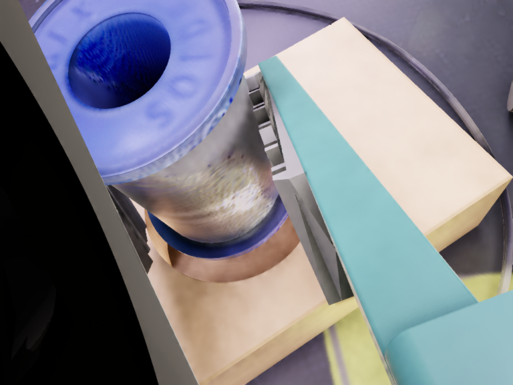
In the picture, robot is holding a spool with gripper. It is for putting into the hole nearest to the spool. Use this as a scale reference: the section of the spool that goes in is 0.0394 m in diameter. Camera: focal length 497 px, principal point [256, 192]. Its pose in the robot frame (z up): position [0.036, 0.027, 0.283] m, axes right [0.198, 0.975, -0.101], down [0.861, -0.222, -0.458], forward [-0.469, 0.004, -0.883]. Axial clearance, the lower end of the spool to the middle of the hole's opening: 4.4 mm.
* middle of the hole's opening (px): [228, 199]
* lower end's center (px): [221, 182]
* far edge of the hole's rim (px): [205, 132]
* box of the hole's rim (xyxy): [144, 127, 314, 282]
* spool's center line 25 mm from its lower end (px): [183, 136]
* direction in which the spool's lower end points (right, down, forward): [0.25, 0.35, 0.90]
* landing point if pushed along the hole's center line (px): [224, 190]
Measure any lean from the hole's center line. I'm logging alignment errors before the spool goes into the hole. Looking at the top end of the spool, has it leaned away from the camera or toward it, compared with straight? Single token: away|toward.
toward
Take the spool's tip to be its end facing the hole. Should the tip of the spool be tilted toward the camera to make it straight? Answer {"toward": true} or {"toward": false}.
{"toward": true}
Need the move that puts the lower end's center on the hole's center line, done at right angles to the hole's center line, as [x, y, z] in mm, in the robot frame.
[2.6, 0.5, 0.0]
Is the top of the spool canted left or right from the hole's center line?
left
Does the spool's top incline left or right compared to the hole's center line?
left
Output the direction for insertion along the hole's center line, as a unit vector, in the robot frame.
[0.00, 0.00, -1.00]
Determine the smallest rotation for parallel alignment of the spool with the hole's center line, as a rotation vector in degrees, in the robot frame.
[-9, -4, 0]
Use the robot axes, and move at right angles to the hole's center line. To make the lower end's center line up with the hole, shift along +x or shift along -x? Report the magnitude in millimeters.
2.6 mm +x
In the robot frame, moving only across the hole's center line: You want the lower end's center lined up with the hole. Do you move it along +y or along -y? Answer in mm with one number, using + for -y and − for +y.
-0.5
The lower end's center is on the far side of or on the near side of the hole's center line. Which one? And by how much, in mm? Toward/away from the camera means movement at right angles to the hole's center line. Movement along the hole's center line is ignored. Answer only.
2.7 mm to the far side
